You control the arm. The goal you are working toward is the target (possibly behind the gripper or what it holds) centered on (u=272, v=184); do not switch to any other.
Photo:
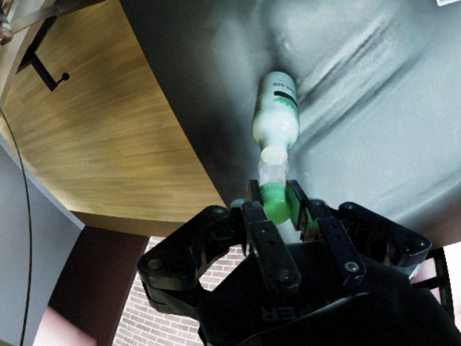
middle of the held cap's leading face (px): [271, 195]
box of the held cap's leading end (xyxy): [254, 181, 287, 208]
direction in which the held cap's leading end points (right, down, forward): [-0.04, -0.47, 0.88]
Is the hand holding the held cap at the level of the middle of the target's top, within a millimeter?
no
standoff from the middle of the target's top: 11.0 mm
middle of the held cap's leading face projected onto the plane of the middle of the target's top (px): [271, 184]
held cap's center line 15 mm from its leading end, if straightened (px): [269, 212]
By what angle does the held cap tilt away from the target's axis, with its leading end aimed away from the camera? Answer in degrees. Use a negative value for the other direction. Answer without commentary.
14
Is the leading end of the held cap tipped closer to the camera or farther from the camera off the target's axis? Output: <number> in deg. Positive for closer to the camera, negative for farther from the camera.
-14
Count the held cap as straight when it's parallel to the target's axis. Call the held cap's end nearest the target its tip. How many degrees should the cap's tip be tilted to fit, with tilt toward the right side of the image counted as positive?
12°
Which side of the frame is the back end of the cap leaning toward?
Right
